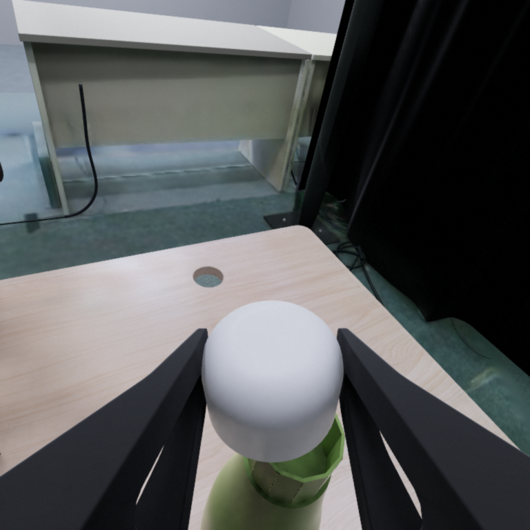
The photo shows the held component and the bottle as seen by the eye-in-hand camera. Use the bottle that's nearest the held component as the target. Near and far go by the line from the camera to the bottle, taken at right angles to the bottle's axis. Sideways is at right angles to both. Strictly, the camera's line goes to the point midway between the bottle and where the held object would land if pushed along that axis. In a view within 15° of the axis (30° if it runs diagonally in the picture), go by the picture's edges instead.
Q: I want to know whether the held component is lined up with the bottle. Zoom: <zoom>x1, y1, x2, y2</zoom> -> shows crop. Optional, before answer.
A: <zoom>90, 210, 410, 530</zoom>
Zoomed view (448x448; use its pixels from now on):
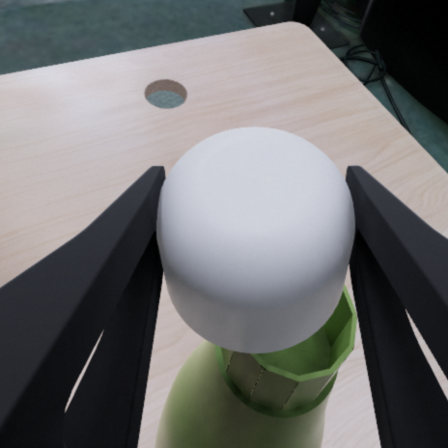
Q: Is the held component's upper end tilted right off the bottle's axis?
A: no
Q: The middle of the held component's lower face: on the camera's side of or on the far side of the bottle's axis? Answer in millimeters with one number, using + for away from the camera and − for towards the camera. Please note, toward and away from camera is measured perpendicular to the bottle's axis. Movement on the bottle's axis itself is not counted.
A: -9.8
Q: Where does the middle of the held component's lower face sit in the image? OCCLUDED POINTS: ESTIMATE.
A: (254,259)
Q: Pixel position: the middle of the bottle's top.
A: (294,309)
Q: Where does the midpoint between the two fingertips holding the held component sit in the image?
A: (255,185)
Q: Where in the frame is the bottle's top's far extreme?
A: (314,256)
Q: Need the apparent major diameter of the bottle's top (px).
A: 137
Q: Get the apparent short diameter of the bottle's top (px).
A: 117
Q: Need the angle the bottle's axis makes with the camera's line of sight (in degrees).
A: 28
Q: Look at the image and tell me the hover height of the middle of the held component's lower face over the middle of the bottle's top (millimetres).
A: 30.9
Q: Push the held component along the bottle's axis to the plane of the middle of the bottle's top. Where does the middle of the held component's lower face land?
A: (235,316)
